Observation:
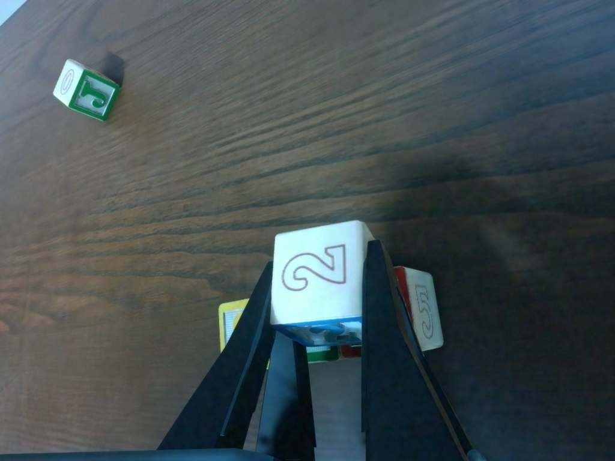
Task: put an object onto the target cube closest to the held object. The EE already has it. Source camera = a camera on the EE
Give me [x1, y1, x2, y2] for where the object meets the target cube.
[280, 210, 480, 410]
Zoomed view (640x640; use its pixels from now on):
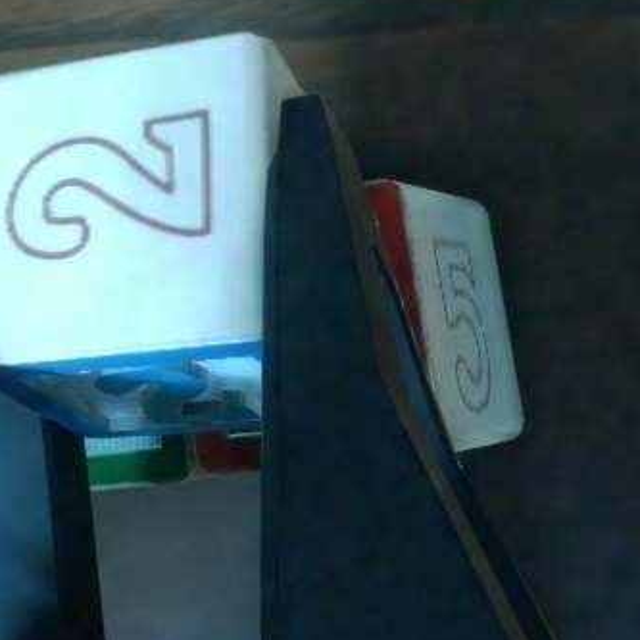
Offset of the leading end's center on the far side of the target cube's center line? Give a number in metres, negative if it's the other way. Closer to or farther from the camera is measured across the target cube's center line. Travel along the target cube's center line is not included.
0.0051
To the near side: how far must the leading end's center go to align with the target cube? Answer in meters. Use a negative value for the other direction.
0.0051
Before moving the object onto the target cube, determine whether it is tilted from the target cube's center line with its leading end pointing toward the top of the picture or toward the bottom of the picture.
Down
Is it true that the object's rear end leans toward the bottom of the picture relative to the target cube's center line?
No
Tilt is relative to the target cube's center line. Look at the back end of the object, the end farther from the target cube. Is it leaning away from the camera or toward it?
Toward it
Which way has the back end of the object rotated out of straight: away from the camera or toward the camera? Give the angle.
Toward the camera, 9°
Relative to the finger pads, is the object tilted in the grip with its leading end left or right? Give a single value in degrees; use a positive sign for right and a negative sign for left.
-1
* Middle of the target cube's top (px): (295, 329)
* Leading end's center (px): (213, 294)
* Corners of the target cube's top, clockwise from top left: (164, 218), (400, 172), (447, 458), (195, 478)
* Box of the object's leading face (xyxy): [85, 150, 356, 441]
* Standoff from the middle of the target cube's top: 0.0100 m
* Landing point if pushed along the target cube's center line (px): (254, 296)
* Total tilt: 19 degrees
